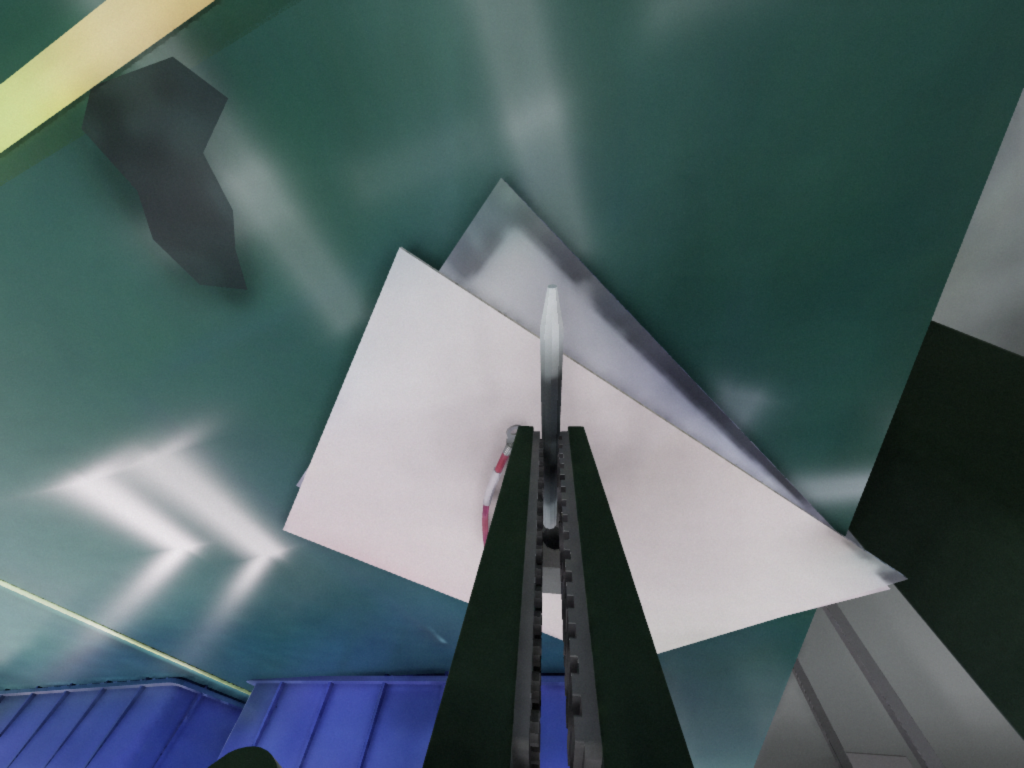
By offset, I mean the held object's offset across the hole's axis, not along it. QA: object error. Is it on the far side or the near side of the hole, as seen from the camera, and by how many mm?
Near side, 7 mm
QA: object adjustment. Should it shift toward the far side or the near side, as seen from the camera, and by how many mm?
Far side, 7 mm
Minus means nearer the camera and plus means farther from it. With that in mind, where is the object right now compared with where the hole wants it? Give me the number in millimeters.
-7 mm
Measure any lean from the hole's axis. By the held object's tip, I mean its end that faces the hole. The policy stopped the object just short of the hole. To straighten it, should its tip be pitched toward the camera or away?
Its tip should be pitched toward the camera.
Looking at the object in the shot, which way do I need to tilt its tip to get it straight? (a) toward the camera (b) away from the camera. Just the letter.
a
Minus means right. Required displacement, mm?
-2 mm
